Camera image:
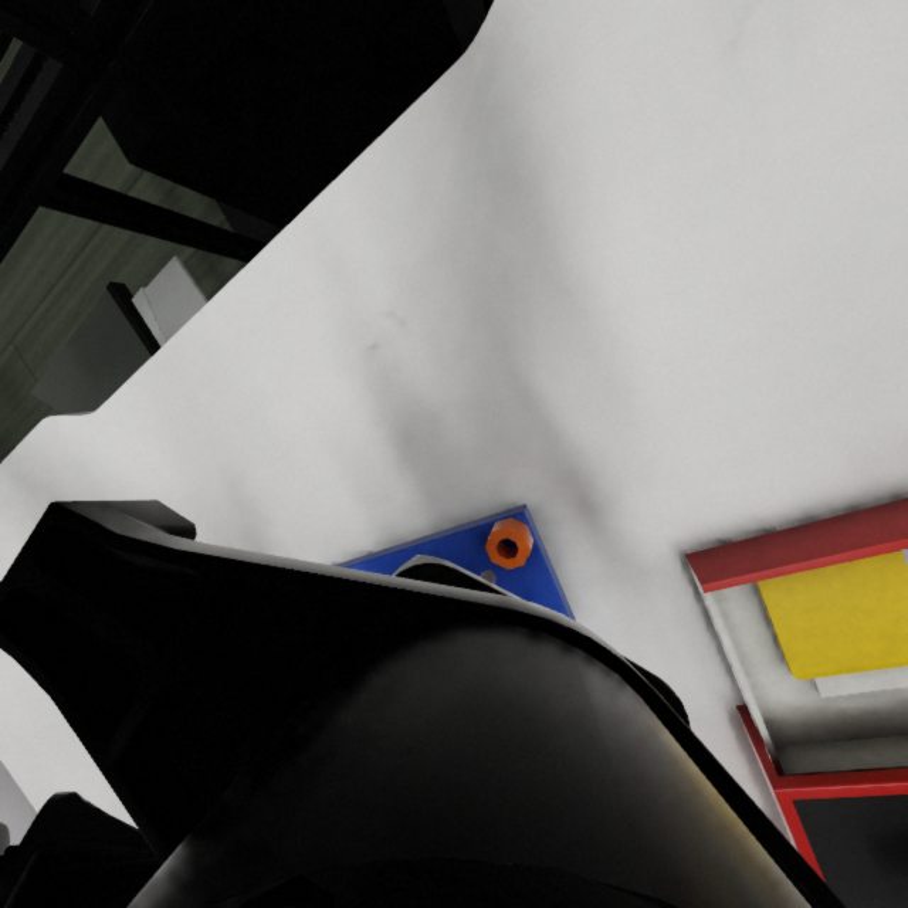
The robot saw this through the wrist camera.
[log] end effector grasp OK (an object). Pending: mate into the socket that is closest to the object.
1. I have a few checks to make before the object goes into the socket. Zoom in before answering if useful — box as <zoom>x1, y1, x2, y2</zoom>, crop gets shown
<zoom>440, 480, 590, 630</zoom>
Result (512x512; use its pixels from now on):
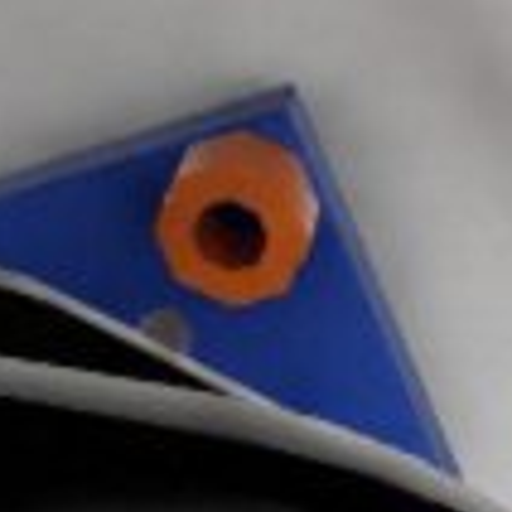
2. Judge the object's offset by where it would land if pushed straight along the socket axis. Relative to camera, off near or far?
Far
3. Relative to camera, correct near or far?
Near
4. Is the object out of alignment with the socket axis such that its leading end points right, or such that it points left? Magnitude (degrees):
Unclear from this view: somewhere between 7° left and 22° right. A closer look or another angle would help.
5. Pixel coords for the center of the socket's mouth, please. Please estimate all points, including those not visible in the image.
[229, 235]
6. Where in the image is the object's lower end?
[168, 318]
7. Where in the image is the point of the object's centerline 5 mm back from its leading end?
[162, 339]
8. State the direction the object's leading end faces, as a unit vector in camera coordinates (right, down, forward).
[0.24, -0.24, 0.94]
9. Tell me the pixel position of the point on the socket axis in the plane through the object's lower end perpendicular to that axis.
[216, 273]
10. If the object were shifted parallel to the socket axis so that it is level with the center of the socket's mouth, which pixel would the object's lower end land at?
[184, 279]
